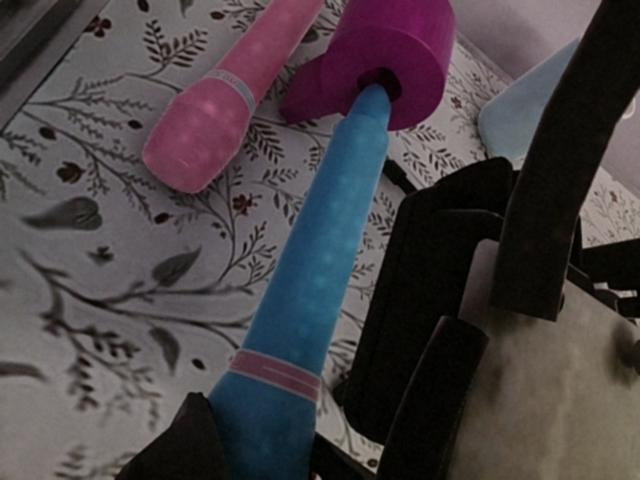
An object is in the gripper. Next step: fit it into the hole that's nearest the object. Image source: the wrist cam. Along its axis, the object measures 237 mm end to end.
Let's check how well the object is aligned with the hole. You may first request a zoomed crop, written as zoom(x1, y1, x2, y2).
zoom(320, 40, 490, 210)
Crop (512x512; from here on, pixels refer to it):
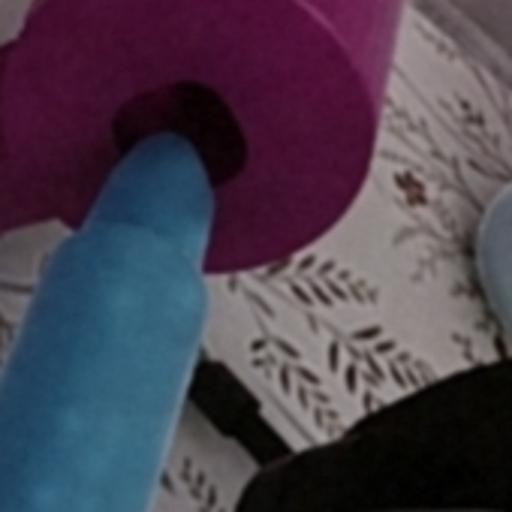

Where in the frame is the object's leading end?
[170, 168]

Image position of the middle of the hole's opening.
[178, 141]

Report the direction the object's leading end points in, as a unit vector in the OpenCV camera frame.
[0.31, -0.84, 0.45]

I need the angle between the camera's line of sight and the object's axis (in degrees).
39°

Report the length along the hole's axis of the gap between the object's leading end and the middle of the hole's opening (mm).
4.5 mm

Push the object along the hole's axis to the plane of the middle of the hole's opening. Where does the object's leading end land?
[175, 152]

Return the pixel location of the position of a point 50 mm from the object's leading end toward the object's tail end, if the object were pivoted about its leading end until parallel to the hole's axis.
[110, 361]

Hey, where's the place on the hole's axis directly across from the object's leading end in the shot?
[174, 157]

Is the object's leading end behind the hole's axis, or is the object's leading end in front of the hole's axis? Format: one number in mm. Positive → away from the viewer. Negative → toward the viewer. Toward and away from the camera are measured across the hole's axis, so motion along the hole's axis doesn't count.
2.9

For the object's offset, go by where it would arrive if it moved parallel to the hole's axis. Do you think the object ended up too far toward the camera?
No

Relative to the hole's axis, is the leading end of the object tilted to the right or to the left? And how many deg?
Right, 2°

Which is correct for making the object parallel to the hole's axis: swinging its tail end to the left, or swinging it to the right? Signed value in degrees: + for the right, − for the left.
2

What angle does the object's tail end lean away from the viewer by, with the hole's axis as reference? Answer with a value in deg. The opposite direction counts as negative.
-4

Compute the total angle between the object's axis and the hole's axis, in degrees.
4°

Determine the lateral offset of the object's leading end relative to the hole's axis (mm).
2.9 mm
